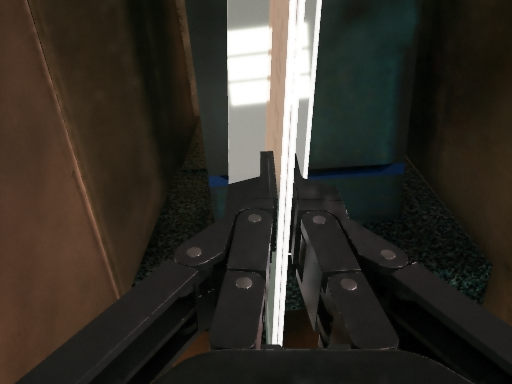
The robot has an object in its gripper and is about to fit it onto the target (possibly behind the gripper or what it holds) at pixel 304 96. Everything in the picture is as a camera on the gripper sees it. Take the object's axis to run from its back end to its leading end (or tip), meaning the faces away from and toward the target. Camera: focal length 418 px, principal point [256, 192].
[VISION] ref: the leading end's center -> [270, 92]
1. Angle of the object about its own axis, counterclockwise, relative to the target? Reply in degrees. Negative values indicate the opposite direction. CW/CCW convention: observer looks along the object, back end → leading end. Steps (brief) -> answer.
Across its leading end, its midline runs from [228, 92] to [313, 93]
Matched to the target, that would run from [228, 95] to [313, 90]
So it's rolled about 5° clockwise
Answer: -5
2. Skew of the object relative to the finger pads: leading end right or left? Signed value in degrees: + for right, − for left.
+1
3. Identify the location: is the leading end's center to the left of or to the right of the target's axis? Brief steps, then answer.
Leading end at [270, 92], target at [304, 96]
Gap along the axis ≈ 80.3 mm
Pushed straight on, it lands at [267, 61]
Its miss has a component of 39.0 px left
Scale that way ≈ 1.41 px/mm
Offset = 39.0 / 1.41 = 27.7 mm
Answer: Left
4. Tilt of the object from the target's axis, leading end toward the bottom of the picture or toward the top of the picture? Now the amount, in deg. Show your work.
Leading end at [270, 92]
50 mm back along its center line: [274, 120]
If it were straight, that would be at [274, 124]
The difference has a component of 4.1 px toward the top of the picture
At about 2.27 px/mm, that's 4.1 / 2.27 = 1.8 mm
Its back end leans asin(1.8 / 50) = 2° that way, so its leading end points toward the bottom of the picture
Answer: Down, 2°
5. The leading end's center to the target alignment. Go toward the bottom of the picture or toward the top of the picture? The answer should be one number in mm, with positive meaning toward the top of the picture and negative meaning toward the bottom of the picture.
-24.2
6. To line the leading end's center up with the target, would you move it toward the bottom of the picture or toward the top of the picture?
Down
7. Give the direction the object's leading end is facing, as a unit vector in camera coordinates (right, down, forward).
[0.01, -0.45, 0.90]
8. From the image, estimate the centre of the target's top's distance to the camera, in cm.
31.3 cm
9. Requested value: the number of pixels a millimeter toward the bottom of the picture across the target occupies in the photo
1.4
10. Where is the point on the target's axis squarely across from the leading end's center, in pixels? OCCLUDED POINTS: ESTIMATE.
[320, 136]
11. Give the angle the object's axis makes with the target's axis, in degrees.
2°
